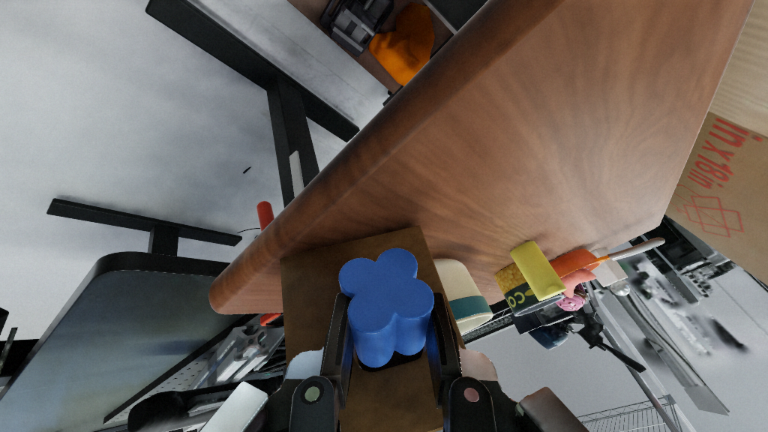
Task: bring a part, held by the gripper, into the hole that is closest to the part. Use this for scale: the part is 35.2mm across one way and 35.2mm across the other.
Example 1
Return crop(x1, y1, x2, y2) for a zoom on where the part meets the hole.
crop(290, 242, 480, 432)
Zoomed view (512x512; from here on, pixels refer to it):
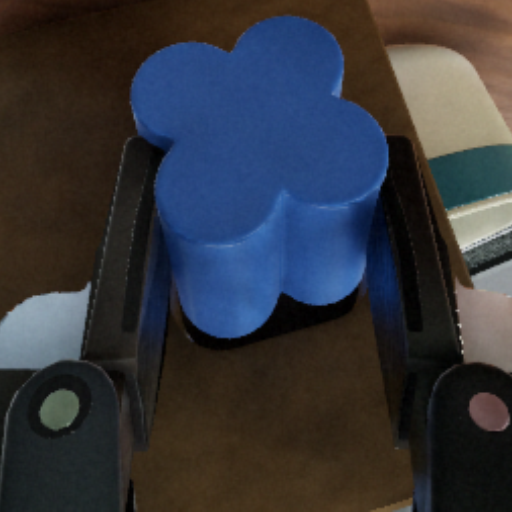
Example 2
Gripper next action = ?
Swing the part's tail end 13° toward the bottom of the picture, pivoting on its leading end. Twist it 4° clockwise, as seen from its tail end. Shift the part 2 mm toward the top of the picture. Then slide it straight in.
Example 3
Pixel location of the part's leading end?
[258, 226]
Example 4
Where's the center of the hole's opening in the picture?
[258, 225]
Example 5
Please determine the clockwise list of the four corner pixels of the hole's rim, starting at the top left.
[142, 153], [324, 106], [386, 304], [180, 364]
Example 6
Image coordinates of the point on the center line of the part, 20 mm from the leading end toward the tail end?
[256, 176]
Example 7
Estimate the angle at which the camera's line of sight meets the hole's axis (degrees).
11
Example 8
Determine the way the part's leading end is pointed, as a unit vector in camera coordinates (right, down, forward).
[0.02, 0.70, 0.71]
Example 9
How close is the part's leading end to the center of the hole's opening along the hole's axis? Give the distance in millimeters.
Hard to tell from nearly end-on: roughly 0 to 18 mm. A look from the side would settle it.
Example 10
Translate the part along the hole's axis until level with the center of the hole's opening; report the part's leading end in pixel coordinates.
[258, 235]
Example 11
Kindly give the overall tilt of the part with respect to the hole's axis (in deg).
13
